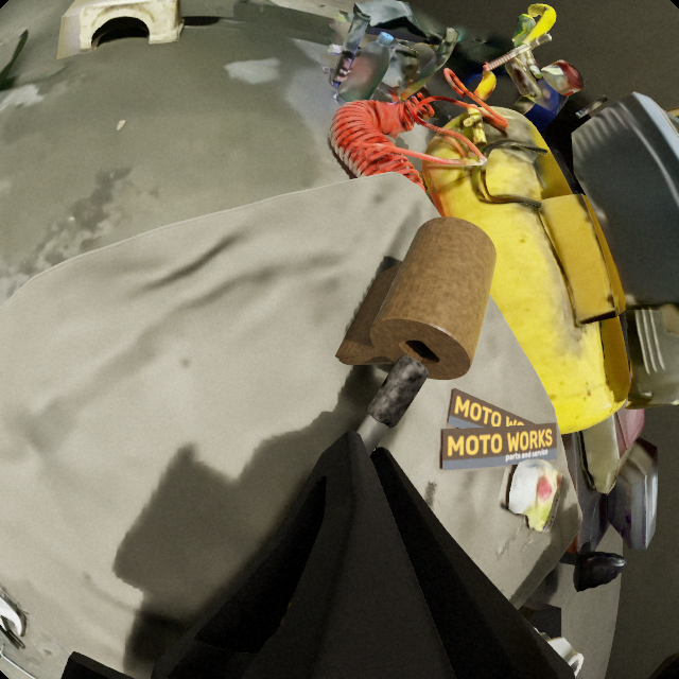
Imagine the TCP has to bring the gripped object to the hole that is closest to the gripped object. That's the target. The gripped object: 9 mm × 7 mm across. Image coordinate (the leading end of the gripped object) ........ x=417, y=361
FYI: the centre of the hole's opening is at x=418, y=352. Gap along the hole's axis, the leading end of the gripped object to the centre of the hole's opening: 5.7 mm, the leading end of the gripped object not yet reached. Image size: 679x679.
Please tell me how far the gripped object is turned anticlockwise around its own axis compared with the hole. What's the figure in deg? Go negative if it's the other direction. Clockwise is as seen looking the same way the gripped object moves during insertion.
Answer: -2
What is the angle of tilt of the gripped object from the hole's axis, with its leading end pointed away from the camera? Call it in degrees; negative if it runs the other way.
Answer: -20
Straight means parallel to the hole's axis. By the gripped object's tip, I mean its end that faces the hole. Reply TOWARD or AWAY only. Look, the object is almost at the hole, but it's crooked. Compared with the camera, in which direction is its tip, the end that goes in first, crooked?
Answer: TOWARD
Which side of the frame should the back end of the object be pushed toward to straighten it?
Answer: Right
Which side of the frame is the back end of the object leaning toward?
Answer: Left
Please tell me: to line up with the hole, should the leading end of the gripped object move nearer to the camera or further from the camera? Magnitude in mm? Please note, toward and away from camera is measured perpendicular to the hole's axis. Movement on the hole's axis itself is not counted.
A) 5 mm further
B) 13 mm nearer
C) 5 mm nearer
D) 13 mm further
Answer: A
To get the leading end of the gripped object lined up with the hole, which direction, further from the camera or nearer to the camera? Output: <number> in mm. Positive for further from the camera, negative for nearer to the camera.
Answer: 5
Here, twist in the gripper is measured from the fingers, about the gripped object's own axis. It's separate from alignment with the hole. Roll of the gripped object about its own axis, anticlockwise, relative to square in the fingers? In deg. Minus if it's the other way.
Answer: -14
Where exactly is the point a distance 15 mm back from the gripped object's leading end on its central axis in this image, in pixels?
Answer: x=388, y=406
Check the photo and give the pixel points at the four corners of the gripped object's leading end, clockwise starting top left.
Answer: x=400, y=351, x=414, y=357, x=433, y=371, x=419, y=365
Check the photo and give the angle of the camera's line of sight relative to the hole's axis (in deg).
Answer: 62 degrees
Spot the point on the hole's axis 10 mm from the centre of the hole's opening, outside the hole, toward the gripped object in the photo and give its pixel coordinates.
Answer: x=407, y=380
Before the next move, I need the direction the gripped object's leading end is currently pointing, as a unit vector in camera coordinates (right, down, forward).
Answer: [0.55, -0.84, 0.05]
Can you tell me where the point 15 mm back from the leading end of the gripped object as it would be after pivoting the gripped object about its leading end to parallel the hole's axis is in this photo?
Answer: x=398, y=408
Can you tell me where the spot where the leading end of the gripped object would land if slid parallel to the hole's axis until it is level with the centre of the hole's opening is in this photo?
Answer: x=423, y=345
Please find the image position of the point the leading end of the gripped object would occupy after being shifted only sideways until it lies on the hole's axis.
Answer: x=412, y=368
